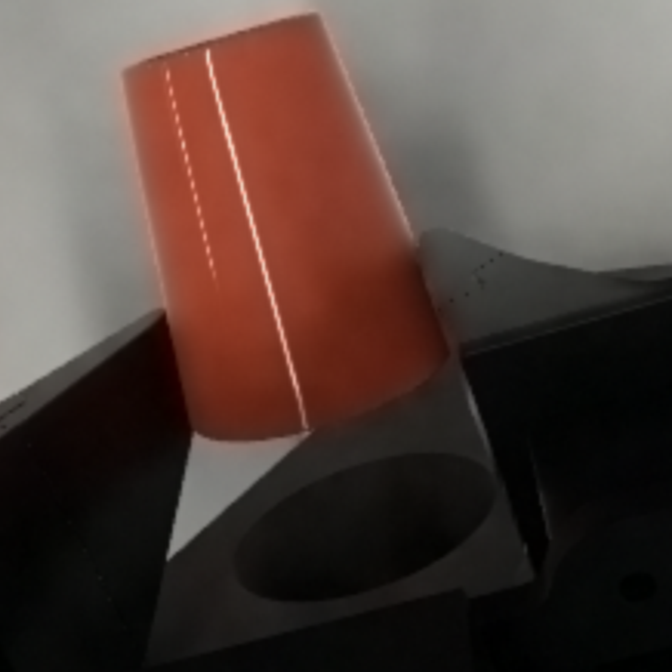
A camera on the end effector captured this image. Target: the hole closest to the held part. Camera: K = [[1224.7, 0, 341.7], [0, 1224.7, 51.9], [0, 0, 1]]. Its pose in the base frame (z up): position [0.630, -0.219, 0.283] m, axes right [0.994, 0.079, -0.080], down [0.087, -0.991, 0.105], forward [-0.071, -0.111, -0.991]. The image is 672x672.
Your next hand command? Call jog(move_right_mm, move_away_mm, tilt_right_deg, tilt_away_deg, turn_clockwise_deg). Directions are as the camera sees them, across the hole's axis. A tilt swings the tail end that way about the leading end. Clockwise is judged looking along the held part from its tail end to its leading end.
jog(-0.4, 2.4, -1, -1, 0)

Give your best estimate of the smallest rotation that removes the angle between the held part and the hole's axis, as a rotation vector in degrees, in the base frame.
[1, 0, 0]

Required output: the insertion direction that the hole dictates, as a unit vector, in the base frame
[0.37, -0.93, 0.00]

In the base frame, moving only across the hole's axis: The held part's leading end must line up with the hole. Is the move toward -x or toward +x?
-x

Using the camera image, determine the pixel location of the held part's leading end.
(322, 379)

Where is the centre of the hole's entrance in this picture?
(364, 520)

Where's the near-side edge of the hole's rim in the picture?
(384, 585)

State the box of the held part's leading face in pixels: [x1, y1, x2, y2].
[190, 325, 454, 443]

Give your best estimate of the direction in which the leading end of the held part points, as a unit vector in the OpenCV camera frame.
[0.28, 0.96, 0.06]

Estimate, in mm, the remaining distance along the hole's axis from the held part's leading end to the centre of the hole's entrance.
23.7 mm

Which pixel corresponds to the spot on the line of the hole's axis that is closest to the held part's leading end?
(318, 375)

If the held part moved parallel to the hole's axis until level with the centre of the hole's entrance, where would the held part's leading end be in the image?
(368, 526)
